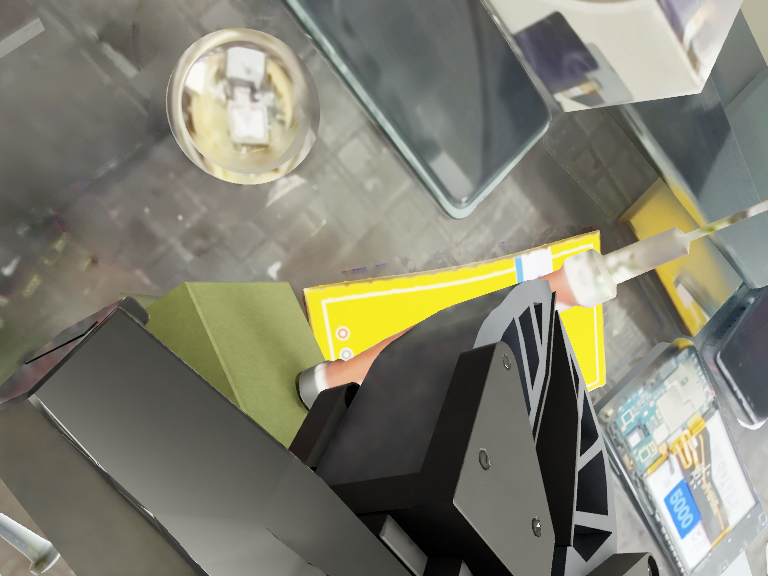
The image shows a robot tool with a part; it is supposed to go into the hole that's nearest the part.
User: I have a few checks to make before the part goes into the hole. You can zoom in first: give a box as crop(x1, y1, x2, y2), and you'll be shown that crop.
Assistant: crop(270, 300, 420, 450)
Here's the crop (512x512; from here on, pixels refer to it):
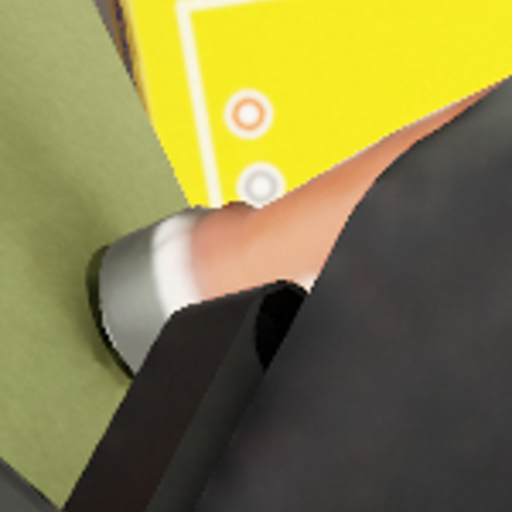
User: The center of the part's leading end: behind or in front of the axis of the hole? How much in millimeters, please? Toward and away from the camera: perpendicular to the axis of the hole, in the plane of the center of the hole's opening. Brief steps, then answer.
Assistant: Leading end at (130, 322), hole at (141, 321)
Gap along the axis ≈ 0.8 mm
Pushed straight in, it lands at (123, 325)
Its miss has a component of 18.5 px toward the viewer
Scale that way ≈ 5.56 px/mm
Offset = 18.5 / 5.56 = 3.3 mm
Answer: 3.3 mm in front
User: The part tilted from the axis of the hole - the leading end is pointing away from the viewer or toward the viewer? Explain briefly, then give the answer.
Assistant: If it were straight, the part would be seen about 59° from end-on
It's seen about 55° from end-on
Its rear end leans 59 - 55 = 4° toward the viewer, so its leading end points away from the viewer
Answer: away
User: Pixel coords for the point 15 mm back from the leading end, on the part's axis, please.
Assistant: (259, 269)
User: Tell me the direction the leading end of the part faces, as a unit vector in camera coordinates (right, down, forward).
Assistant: [-0.82, 0.39, 0.42]
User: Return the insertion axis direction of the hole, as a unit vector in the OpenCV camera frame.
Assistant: [-0.81, 0.48, 0.33]
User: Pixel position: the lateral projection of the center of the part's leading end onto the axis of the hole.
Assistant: (148, 317)
